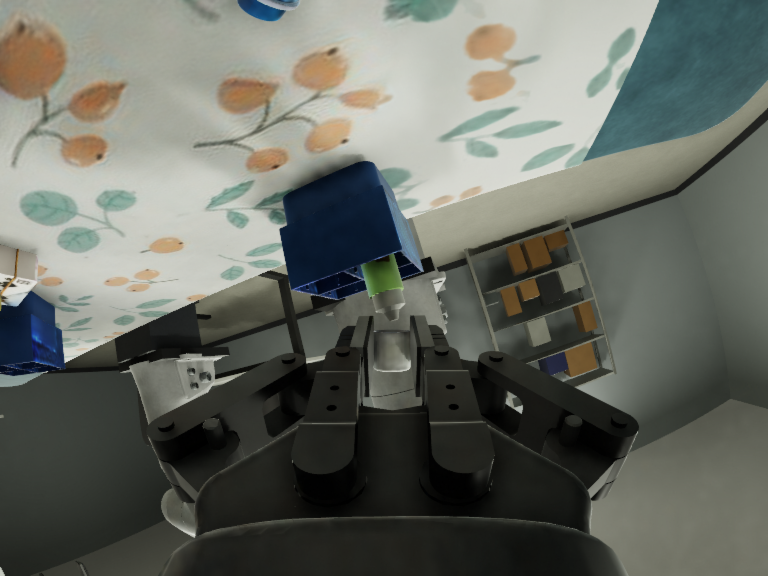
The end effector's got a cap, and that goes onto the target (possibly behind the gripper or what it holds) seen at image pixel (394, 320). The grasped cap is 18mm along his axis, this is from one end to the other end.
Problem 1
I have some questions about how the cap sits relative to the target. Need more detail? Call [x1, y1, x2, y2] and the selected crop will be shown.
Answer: [350, 310, 450, 410]
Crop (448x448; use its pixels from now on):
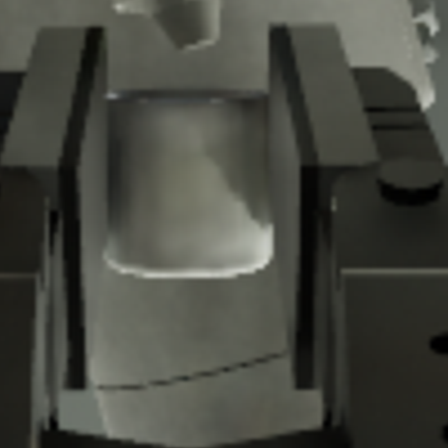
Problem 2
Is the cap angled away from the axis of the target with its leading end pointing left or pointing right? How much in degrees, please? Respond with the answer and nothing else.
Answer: 15° right
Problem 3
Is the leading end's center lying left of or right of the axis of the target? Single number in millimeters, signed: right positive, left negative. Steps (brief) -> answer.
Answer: Leading end at (186, 93), target at (197, 45)
Gap along the axis ≈ 5.1 mm
Pushed straight on, it lands at (174, 47)
Its miss has a component of 23.2 px left
Scale that way ≈ 9.26 px/mm
Offset = 23.2 / 9.26 = 2.5 mm
=> -2.5
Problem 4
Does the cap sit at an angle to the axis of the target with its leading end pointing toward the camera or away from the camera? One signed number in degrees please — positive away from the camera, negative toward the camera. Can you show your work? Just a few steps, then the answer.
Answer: If it were straight, the cap would be seen about 87° from end-on
It's seen about 94° from end-on
Its tail end leans 94 - 87 = 7° away from the camera, so its leading end points toward the camera
=> -7
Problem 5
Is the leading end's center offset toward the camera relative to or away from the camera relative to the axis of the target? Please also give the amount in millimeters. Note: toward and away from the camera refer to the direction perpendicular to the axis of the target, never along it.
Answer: Hard to tell from this view: somewhere between 14.0 mm toward and 9.0 mm away. I'd look again from closer, or from another side.
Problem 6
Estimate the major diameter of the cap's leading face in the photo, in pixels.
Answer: 168
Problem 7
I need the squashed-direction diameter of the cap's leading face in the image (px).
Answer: 13
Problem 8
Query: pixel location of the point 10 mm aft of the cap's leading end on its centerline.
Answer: (187, 187)
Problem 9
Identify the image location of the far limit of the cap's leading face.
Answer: (188, 87)
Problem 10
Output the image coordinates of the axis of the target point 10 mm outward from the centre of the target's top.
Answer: (222, 133)
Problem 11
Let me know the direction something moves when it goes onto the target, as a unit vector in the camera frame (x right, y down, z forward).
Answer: [-0.27, -0.95, 0.19]
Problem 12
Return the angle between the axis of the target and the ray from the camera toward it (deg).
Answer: 85
